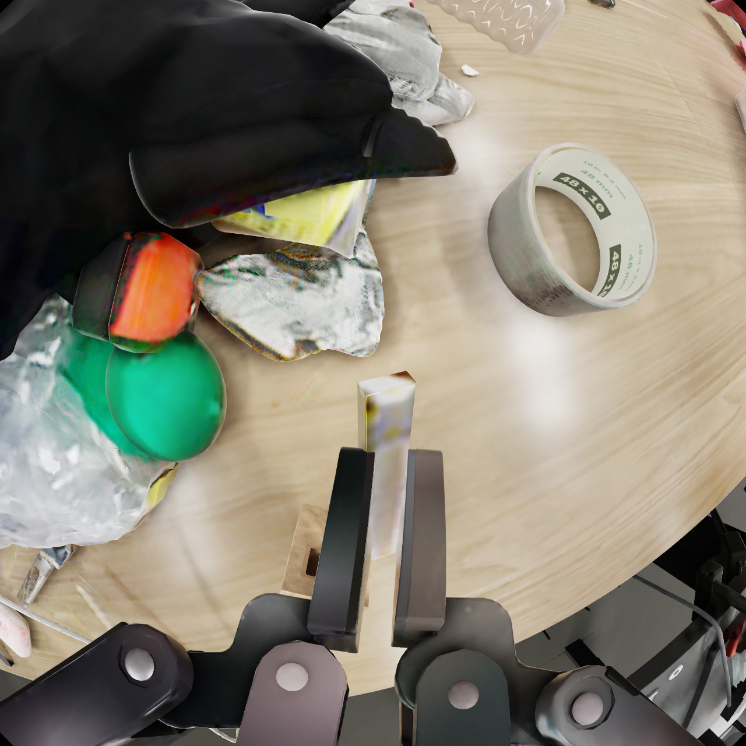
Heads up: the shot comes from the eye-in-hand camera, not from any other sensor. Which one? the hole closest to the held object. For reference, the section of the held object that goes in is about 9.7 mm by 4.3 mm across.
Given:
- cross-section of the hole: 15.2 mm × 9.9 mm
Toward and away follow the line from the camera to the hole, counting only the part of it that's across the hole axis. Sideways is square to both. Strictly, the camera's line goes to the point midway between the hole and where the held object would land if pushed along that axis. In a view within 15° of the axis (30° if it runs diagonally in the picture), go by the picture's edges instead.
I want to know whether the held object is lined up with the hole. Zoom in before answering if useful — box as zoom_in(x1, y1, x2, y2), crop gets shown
zoom_in(260, 500, 480, 720)
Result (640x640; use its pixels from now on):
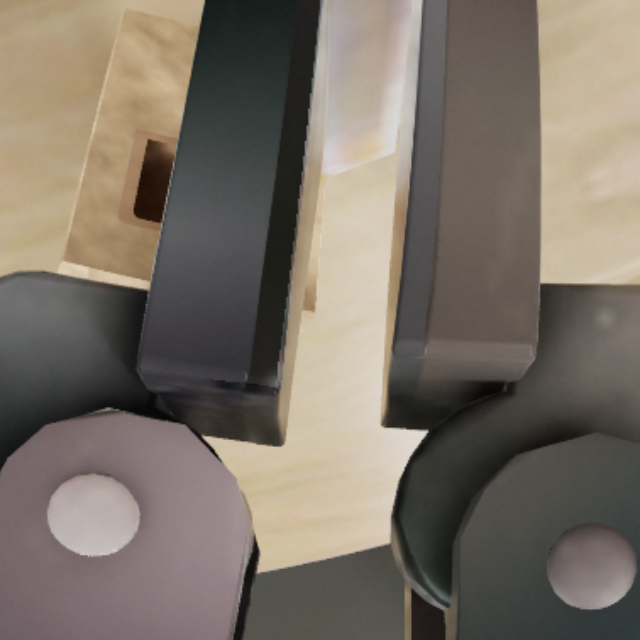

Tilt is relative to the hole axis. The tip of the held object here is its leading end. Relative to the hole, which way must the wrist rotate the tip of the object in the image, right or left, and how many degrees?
Left, 13.9 degrees

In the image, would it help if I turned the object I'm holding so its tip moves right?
No

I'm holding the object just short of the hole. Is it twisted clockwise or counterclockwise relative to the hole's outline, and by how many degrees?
Counterclockwise, 23.7 degrees.

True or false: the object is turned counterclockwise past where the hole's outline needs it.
True

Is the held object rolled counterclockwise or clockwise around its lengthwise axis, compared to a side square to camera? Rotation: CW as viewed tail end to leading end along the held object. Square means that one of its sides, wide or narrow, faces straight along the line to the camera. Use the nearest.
counterclockwise

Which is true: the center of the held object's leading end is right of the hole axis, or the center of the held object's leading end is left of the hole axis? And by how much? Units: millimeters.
10.1 mm right

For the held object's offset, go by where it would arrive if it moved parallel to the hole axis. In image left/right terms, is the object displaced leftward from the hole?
No
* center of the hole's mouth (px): (210, 192)
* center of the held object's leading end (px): (343, 155)
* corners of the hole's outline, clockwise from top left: (147, 138), (285, 168), (277, 246), (131, 216)
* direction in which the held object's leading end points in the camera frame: [-0.01, 0.86, 0.52]
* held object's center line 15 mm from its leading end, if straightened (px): (390, 73)
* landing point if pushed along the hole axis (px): (308, 212)
